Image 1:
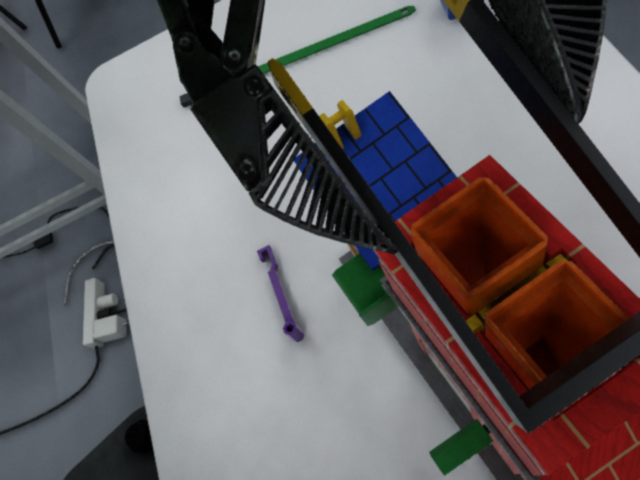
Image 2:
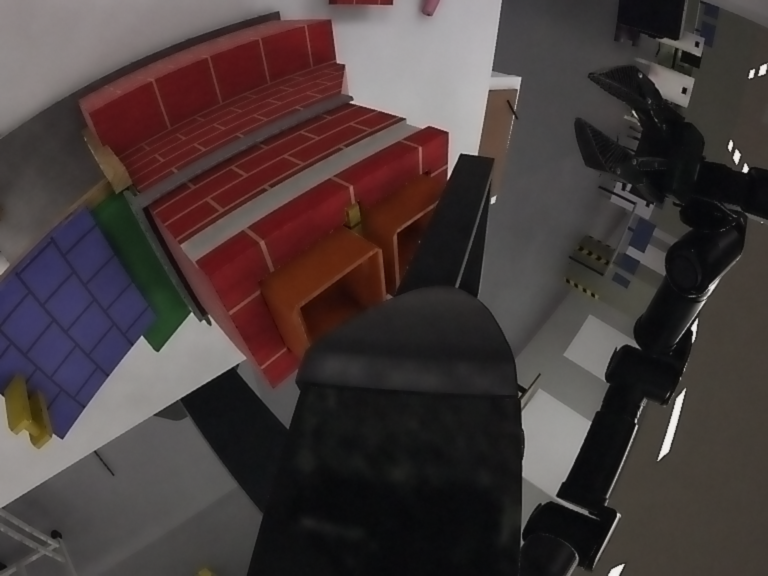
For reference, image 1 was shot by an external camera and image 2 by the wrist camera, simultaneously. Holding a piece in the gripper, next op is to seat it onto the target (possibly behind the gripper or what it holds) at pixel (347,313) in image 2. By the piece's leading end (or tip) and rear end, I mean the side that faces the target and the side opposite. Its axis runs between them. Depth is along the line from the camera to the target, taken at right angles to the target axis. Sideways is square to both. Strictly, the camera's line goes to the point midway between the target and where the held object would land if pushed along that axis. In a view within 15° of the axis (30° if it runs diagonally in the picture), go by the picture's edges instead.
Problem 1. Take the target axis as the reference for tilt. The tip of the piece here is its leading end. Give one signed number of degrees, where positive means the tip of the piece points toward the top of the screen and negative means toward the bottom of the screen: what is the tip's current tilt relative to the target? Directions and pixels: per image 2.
-22
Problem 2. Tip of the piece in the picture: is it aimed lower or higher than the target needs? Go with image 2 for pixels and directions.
lower
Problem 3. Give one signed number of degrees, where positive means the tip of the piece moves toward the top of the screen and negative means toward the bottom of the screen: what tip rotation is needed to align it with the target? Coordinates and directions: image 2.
22
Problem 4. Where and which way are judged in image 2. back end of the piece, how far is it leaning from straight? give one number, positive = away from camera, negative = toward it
+8°
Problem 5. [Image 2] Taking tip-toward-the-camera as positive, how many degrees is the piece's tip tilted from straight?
8 degrees
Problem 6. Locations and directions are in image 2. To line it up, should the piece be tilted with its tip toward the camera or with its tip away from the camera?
Tilt it 8° with its tip away from the camera.
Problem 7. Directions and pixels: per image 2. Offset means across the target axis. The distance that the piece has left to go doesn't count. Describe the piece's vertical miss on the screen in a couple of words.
Too far down
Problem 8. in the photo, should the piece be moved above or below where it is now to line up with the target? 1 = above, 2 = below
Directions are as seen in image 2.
1
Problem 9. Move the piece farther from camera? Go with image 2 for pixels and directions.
Yes
